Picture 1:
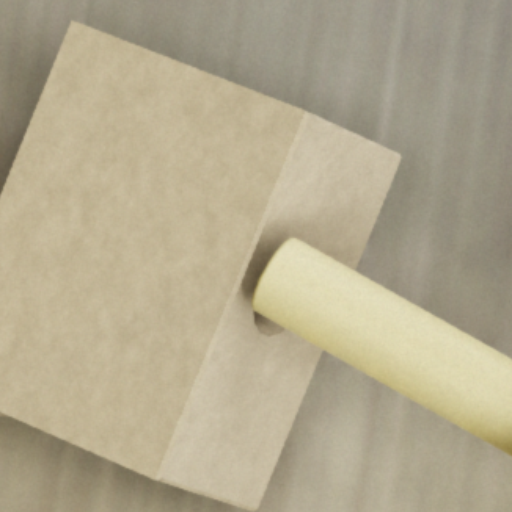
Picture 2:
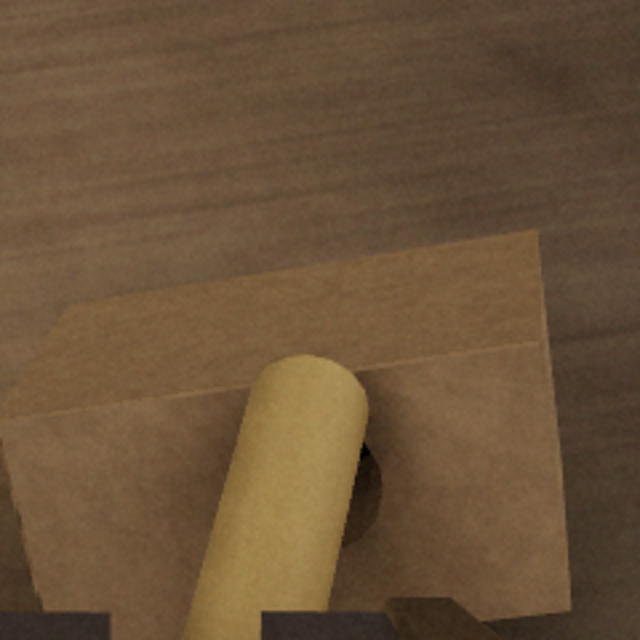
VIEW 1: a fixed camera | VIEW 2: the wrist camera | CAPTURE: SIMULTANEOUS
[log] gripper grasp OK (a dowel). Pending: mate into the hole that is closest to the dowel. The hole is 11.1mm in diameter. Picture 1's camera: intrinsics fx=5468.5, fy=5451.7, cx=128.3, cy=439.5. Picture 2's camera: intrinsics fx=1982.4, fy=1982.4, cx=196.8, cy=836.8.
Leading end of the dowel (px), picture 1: [271, 272]
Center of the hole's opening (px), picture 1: [283, 289]
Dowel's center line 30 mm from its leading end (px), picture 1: [504, 403]
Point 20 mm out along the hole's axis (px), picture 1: [427, 348]
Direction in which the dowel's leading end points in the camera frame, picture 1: [-0.84, -0.49, 0.23]
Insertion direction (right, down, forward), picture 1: [-0.78, -0.34, 0.52]
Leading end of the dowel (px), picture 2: [310, 401]
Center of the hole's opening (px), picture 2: [313, 489]
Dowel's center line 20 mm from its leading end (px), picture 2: [267, 575]
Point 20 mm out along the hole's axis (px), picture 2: [290, 590]
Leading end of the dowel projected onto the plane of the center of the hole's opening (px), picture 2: [312, 391]
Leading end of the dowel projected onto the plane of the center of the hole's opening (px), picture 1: [253, 265]
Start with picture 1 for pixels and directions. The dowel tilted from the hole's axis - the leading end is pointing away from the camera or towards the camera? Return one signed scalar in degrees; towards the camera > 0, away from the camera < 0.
18
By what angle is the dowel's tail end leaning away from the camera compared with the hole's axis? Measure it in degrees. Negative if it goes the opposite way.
18
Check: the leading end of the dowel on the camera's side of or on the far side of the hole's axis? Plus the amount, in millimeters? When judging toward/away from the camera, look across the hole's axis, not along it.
Camera's side, 8 mm
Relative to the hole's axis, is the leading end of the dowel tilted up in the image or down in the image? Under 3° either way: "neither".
Up
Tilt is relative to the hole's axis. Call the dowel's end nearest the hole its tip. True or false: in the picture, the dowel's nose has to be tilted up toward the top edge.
False
